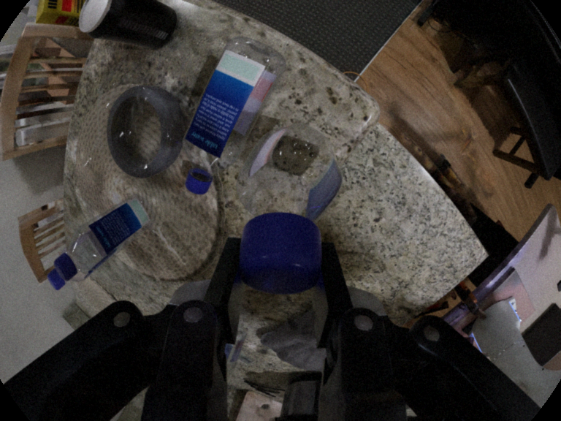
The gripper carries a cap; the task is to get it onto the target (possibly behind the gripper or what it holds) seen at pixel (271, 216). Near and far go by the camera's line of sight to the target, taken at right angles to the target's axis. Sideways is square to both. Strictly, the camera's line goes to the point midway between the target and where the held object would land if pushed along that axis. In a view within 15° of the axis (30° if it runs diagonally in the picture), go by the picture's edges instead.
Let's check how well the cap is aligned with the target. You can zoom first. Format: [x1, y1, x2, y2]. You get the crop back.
[200, 170, 350, 320]
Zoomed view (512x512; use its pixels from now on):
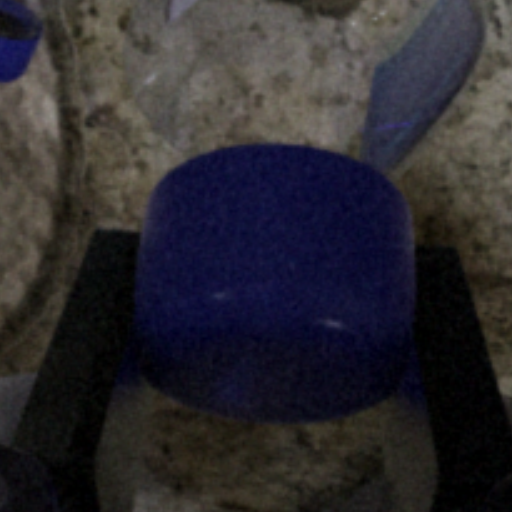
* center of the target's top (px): (243, 158)
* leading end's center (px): (278, 228)
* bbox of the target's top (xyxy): [151, 65, 341, 241]
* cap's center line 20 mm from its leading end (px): (270, 386)
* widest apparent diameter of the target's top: 197 px
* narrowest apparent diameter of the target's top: 172 px
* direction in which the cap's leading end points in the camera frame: [0.05, -0.75, 0.66]
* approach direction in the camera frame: [0.18, -0.41, 0.90]
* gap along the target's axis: 11 mm
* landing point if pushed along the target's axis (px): (293, 183)

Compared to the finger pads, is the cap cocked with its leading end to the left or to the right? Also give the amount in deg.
right, 1°

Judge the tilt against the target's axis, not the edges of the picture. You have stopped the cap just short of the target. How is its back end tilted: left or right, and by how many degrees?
Right, 14°

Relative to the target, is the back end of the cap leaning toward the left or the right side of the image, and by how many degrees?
Toward the right side, 14 degrees

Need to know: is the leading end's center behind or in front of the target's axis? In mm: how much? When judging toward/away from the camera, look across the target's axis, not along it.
behind, 1 mm

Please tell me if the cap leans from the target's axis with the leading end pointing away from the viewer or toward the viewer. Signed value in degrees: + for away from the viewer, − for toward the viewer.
-21
